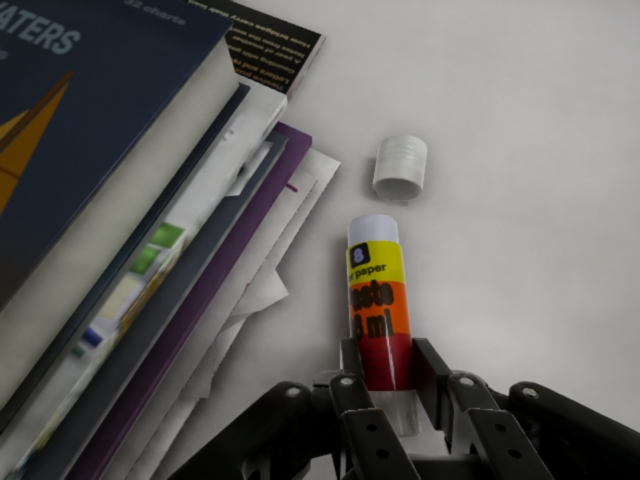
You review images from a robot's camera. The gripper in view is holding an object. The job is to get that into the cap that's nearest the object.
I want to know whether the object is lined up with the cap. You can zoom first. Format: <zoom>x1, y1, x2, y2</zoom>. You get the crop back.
<zoom>170, 40, 550, 420</zoom>
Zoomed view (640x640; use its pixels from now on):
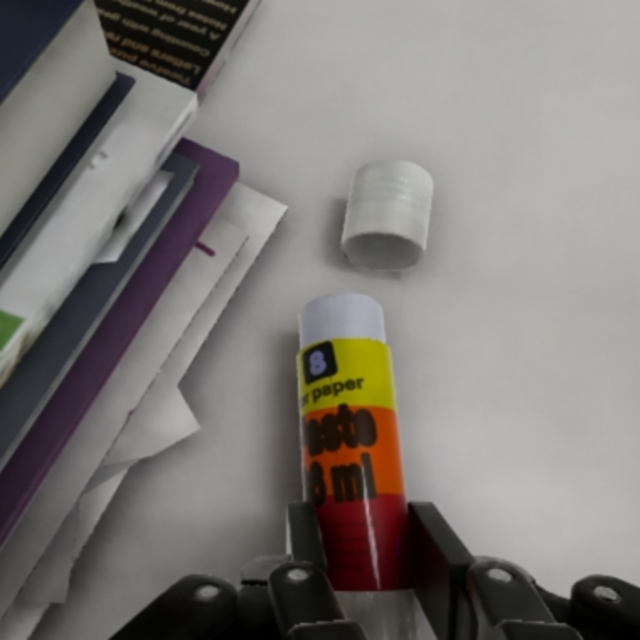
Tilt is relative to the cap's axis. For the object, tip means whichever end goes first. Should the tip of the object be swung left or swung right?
It should be swung right.
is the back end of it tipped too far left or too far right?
right
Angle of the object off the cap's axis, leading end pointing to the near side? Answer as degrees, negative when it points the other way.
-1
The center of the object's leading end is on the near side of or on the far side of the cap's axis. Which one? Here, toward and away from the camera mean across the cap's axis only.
Near side
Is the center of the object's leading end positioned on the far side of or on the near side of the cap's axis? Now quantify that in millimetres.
Near side, 9 mm
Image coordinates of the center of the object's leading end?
[339, 307]
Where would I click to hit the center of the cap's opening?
[381, 252]
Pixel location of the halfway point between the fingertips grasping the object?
[357, 534]
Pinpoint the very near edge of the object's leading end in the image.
[340, 291]
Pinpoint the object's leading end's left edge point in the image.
[302, 309]
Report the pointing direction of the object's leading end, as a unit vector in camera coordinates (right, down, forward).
[-0.02, -0.93, 0.36]
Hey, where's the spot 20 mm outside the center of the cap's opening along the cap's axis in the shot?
[374, 304]
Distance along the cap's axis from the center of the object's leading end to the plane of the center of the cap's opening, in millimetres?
27 mm
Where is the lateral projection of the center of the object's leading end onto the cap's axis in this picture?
[371, 322]
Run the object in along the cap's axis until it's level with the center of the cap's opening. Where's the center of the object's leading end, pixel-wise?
[351, 236]
